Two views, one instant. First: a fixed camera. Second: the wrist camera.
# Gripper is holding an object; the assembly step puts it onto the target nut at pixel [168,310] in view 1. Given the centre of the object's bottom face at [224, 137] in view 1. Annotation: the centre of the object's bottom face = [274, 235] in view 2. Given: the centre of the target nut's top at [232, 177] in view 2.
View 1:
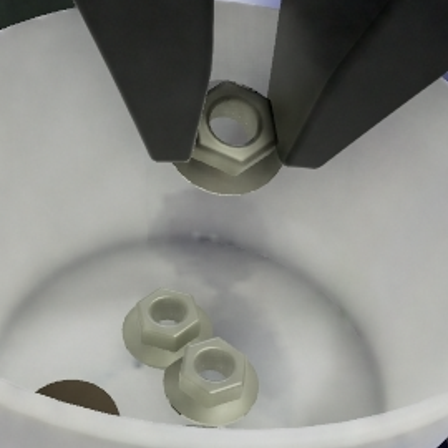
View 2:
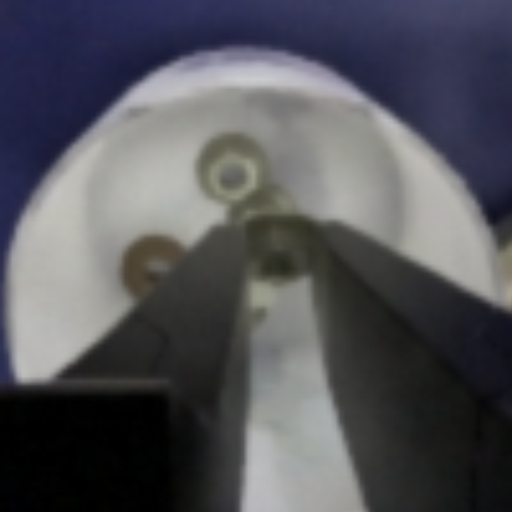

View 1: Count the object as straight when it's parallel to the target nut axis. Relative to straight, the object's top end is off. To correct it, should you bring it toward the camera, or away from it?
away

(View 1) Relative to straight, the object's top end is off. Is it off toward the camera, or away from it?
toward

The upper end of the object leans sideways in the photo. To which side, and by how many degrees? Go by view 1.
Right, 7°

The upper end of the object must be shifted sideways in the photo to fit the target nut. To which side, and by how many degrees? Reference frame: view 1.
Left, 7°

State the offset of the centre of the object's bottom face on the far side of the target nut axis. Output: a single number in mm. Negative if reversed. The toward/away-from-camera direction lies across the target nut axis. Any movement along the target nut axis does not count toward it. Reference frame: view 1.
+1.9

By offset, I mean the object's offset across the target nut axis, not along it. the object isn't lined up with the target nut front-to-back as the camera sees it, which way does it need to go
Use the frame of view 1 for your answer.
forward, toward the camera

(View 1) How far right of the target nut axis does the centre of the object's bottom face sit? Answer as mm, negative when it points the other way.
+5.6

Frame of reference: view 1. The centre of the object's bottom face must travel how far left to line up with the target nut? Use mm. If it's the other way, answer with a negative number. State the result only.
+5.6
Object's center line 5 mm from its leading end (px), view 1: [233, 122]
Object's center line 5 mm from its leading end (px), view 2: [278, 267]
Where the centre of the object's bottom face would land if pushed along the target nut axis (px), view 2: [264, 171]
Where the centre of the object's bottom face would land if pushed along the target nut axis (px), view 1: [207, 304]
